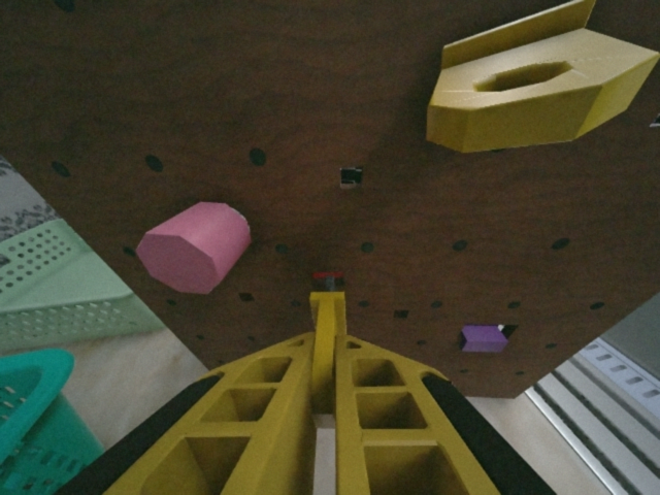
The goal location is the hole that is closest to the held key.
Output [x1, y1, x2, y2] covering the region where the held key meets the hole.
[240, 210, 460, 430]
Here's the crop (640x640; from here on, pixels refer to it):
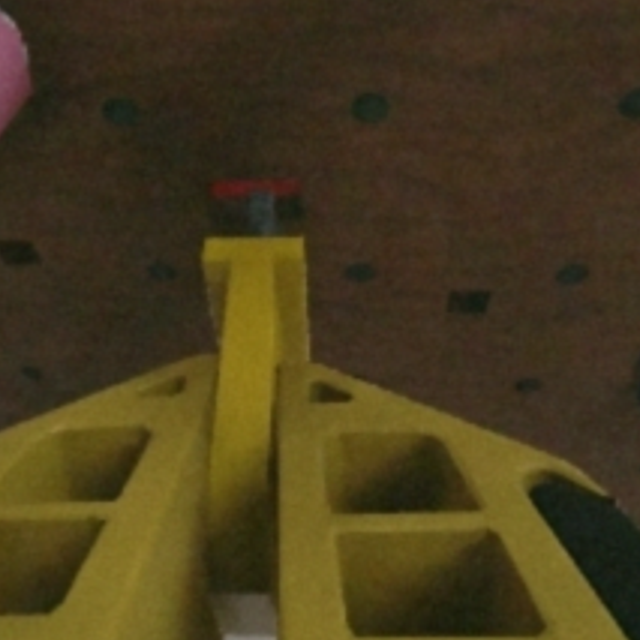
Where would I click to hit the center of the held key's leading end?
[263, 222]
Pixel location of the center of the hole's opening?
[252, 200]
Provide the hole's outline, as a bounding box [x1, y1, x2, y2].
[199, 181, 303, 217]
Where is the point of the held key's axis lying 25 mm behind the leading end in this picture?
[256, 352]
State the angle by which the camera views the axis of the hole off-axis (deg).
45
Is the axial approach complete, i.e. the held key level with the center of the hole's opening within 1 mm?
No
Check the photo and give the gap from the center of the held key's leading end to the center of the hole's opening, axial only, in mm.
4.0
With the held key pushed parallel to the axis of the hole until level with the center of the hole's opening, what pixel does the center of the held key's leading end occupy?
[264, 205]
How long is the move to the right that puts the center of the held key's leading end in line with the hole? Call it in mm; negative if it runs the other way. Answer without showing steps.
-2.4
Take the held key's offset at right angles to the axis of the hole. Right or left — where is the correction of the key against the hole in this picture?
Left
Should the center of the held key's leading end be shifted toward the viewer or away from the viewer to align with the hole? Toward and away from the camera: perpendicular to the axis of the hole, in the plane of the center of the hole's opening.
Toward
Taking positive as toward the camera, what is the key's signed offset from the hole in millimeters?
-1.2 mm
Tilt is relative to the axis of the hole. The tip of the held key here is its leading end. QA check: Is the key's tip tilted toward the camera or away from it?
The tip is tilted 2° away from the camera.
